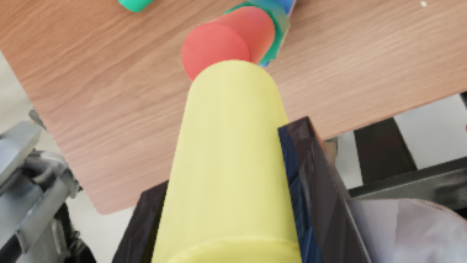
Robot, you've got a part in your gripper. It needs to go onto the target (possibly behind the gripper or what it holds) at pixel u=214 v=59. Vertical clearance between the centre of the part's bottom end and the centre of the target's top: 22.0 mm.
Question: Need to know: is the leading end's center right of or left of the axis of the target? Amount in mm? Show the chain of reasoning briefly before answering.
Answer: Leading end at (233, 101), target at (214, 59)
Gap along the axis ≈ 22.0 mm
Pushed straight on, it lands at (249, 79)
Its miss has a component of 35.4 px right
Scale that way ≈ 2.41 px/mm
Offset = 35.4 / 2.41 = 14.7 mm
=> right, 14.7 mm
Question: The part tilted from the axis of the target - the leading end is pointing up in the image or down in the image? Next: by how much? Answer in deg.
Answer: up, 6 degrees
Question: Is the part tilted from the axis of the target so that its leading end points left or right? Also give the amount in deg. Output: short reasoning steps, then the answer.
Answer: Leading end at (233, 101)
50 mm back along its center line: (241, 247)
If it were straight, that would be at (153, 212)
The difference has a component of 83.9 px right
At about 5.39 px/mm, that's 83.9 / 5.39 = 15.6 mm
Its rear end leans asin(15.6 / 50) = 18° that way, so its leading end points left
=> left, 18 degrees
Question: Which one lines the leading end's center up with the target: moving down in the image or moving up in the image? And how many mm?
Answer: up, 6.9 mm
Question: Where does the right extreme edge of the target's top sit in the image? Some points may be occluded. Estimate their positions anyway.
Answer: (250, 62)
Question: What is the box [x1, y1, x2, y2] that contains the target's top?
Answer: [180, 22, 250, 94]
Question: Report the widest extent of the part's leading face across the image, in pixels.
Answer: 91 px
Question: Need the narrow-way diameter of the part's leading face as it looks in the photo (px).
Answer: 80 px
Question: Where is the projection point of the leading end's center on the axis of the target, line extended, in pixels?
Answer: (191, 77)
